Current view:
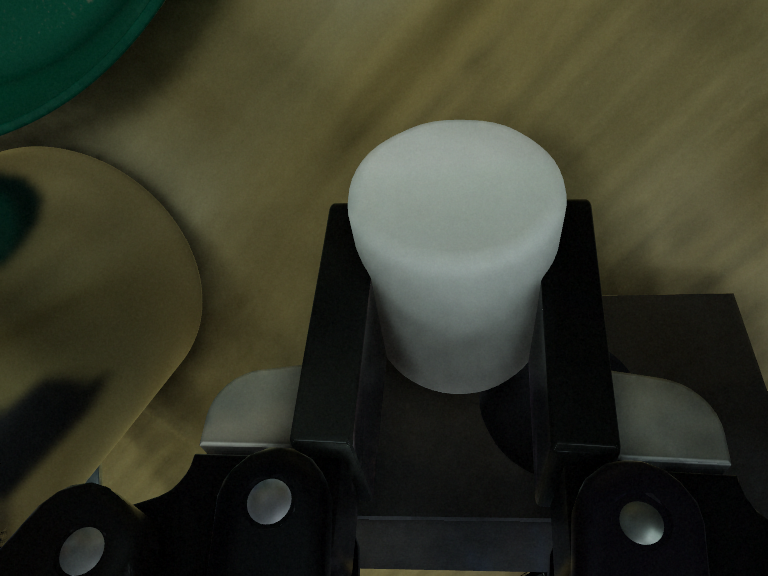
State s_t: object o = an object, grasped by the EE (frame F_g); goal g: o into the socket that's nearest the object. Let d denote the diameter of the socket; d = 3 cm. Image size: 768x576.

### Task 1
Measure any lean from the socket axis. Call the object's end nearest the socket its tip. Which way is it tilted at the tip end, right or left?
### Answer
right
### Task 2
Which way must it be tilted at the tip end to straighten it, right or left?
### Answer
left
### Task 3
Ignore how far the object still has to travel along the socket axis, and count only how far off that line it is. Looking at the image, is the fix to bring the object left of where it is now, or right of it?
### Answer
The fix is to bring it right.
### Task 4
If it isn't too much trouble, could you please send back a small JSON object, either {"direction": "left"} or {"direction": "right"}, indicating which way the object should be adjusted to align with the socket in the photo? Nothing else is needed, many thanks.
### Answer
{"direction": "right"}
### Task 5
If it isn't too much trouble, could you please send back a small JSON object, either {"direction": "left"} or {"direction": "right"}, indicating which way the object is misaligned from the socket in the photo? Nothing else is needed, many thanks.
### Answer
{"direction": "left"}
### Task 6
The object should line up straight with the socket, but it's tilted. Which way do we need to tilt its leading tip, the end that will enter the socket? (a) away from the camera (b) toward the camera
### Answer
a
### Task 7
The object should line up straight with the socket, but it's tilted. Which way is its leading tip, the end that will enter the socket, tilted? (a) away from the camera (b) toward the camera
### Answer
b
